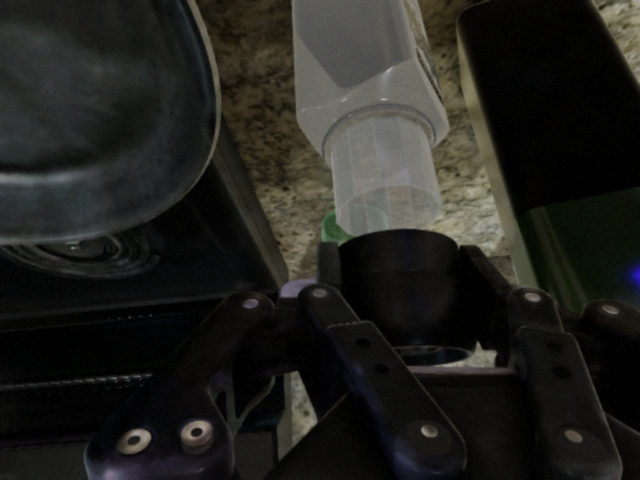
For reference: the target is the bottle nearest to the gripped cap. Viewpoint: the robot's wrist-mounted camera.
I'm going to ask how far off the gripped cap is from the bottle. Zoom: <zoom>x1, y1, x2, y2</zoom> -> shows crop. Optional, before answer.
<zoom>280, 130, 570, 420</zoom>
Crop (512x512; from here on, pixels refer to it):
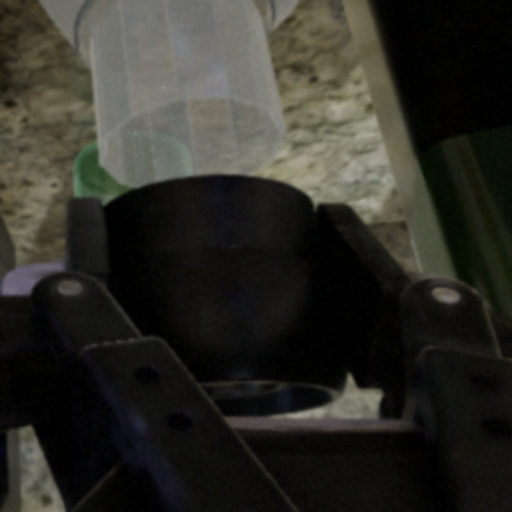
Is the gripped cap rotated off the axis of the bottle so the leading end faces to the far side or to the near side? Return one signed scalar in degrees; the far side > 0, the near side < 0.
-4
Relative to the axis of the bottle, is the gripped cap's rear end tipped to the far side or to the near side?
Far side
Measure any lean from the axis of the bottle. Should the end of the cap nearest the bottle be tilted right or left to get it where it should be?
left
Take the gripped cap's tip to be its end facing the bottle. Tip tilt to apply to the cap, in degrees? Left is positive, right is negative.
+3°
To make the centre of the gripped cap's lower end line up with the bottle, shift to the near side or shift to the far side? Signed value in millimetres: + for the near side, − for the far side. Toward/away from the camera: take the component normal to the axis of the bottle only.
4.9
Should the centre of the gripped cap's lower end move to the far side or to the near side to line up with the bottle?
Near side
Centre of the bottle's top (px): (190, 148)
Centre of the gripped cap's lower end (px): (202, 219)
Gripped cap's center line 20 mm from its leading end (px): (209, 309)
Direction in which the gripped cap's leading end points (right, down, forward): [-0.01, -0.91, 0.40]
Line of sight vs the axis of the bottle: 59°
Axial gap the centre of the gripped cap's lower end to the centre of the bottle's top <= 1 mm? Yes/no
No
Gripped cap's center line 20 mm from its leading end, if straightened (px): (215, 306)
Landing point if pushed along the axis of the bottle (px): (193, 159)
